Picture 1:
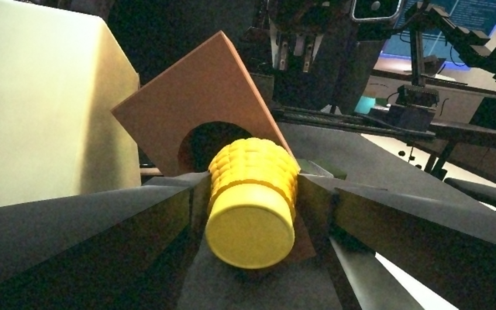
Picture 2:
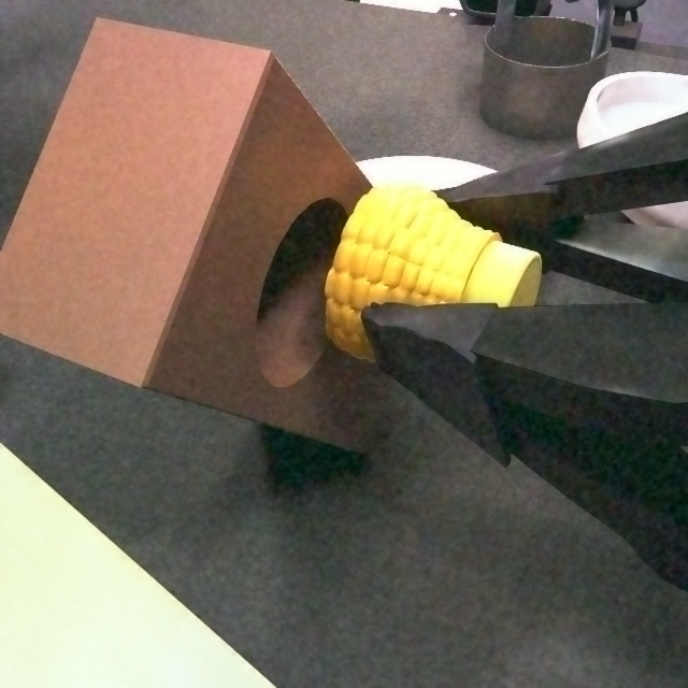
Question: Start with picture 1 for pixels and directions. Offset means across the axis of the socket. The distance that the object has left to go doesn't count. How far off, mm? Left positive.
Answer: -16 mm
